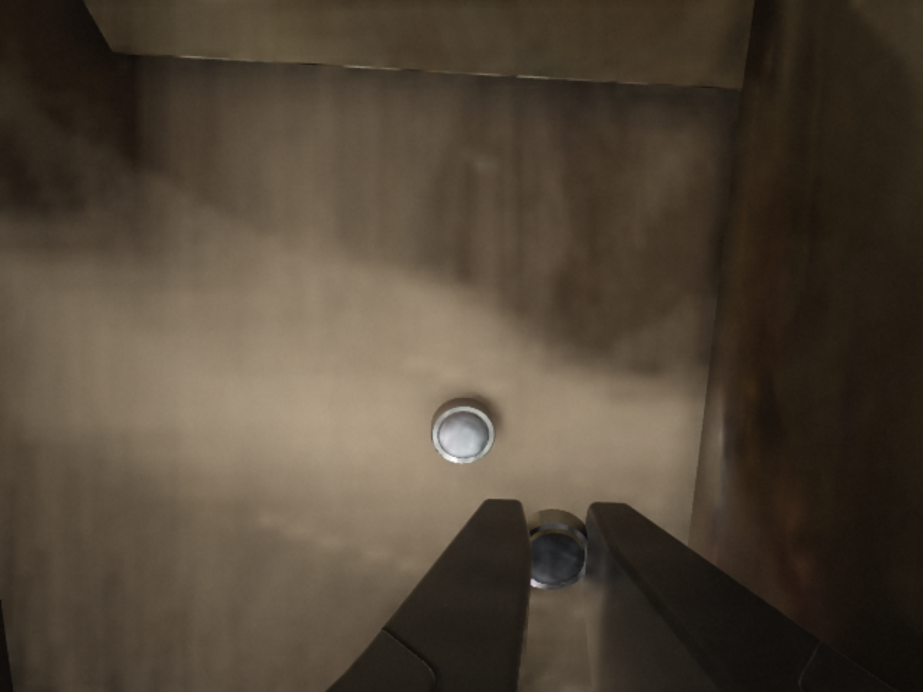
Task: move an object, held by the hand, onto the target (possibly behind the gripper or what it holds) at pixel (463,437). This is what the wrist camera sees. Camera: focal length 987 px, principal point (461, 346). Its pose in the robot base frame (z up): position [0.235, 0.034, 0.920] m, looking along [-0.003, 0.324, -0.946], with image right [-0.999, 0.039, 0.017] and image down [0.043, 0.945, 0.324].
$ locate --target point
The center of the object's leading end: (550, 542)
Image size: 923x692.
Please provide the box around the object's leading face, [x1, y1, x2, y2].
[510, 507, 590, 577]
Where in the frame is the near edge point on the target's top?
(459, 407)
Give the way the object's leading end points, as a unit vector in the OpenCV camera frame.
[-0.01, -0.33, 0.94]
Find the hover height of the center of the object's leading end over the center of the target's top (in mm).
24.6 mm
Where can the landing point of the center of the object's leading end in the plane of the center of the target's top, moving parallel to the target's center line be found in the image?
(531, 448)
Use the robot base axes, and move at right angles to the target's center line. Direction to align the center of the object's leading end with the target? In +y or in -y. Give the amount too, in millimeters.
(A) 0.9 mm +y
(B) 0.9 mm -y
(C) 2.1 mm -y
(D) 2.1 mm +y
C
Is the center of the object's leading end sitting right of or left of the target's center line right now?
right
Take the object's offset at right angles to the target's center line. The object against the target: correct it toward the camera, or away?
toward the camera
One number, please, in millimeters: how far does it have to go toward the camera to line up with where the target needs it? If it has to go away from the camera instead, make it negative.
+2.9 mm
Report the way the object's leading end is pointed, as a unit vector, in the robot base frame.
[-0.01, 0.00, -1.00]
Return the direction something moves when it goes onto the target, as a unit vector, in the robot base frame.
[0.00, 0.00, -1.00]
